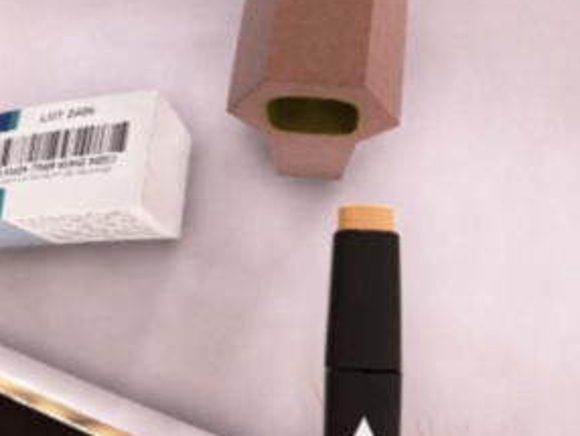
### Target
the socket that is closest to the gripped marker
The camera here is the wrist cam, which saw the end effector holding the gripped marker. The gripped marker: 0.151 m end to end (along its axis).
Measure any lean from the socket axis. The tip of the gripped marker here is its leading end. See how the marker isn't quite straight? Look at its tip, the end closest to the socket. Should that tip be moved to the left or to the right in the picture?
Right

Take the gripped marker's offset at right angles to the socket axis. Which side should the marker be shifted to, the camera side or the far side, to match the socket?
The far side, 14.5 mm.

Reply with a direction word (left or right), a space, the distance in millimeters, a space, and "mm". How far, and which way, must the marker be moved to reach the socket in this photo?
left 12.4 mm

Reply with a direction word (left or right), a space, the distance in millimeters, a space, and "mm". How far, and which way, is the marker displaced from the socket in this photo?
right 12.4 mm
